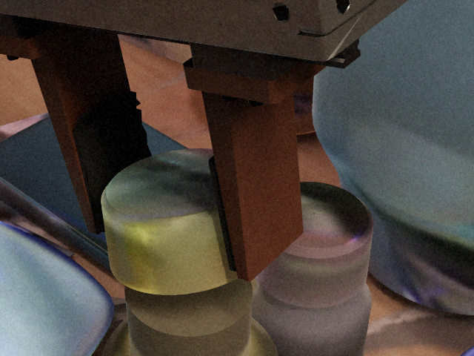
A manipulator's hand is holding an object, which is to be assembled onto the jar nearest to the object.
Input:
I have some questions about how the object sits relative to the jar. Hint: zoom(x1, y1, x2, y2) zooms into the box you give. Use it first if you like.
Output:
zoom(0, 66, 290, 356)
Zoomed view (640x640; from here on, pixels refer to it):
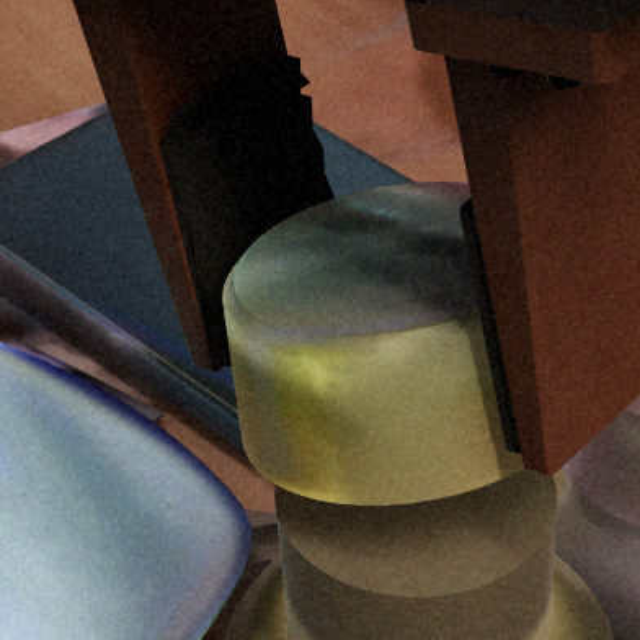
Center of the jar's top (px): [417, 491]
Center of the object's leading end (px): [415, 405]
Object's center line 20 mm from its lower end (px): [396, 273]
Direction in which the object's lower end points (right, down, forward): [0.11, 0.89, 0.44]
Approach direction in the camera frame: [-0.02, 0.79, 0.61]
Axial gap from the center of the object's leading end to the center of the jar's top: 7.8 mm
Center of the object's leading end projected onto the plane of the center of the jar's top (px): [416, 448]
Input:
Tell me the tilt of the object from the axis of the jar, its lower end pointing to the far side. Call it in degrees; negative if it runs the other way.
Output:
-12
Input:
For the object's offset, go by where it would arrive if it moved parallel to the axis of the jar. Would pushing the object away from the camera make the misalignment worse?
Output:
Yes
